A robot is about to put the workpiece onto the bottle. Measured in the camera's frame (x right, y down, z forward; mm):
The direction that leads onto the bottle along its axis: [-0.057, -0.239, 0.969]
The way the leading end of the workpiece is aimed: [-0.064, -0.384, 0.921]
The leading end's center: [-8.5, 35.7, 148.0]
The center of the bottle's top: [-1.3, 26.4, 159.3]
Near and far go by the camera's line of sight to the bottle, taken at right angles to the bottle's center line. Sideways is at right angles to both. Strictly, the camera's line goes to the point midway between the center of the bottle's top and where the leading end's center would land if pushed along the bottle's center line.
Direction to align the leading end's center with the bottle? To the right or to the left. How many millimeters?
Right, 8.3 mm

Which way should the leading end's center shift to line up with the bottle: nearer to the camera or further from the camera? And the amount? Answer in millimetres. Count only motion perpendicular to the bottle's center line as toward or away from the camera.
Nearer, 6.0 mm

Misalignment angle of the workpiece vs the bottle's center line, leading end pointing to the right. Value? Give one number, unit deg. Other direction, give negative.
0

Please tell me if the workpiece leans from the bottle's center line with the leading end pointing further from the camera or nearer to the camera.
Nearer
